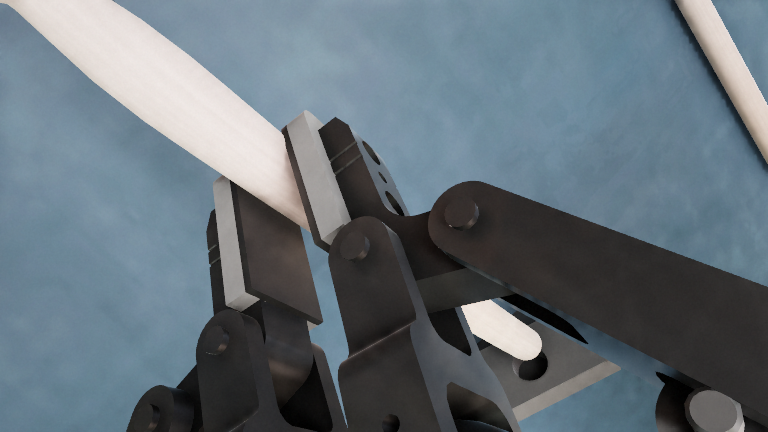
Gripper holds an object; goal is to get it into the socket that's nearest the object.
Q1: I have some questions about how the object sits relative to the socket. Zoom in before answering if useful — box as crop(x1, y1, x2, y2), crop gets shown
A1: crop(430, 260, 590, 420)
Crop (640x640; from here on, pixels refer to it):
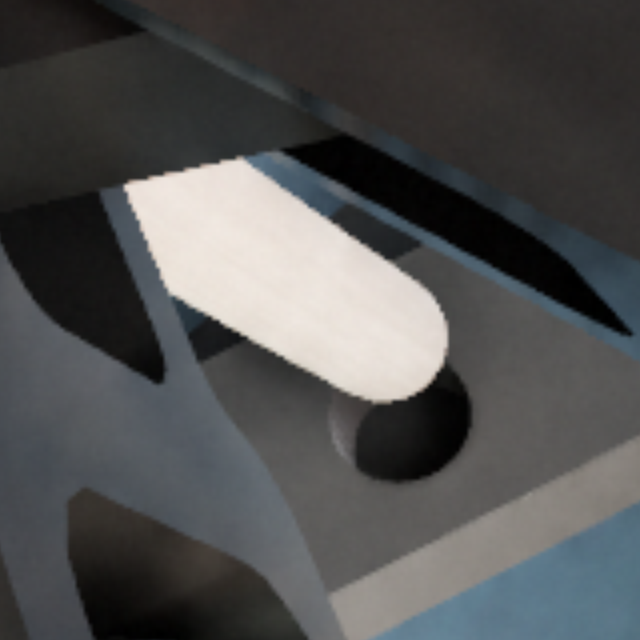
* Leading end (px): [390, 341]
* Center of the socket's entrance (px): [399, 413]
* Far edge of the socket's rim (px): [364, 356]
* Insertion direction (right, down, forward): [0.43, 0.57, 0.70]
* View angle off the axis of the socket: 24 degrees
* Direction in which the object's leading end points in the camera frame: [0.54, 0.42, 0.73]
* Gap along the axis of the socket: 2.5 mm
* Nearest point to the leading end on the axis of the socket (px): [394, 405]
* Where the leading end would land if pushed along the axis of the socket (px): [395, 350]
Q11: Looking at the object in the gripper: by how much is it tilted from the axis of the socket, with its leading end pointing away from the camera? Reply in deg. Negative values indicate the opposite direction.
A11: +5
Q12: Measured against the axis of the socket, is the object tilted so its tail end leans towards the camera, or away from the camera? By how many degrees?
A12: Towards, 5 degrees
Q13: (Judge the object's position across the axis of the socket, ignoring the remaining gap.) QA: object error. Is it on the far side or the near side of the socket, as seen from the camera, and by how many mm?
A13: Far side, 6.8 mm
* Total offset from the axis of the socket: 7.6 mm
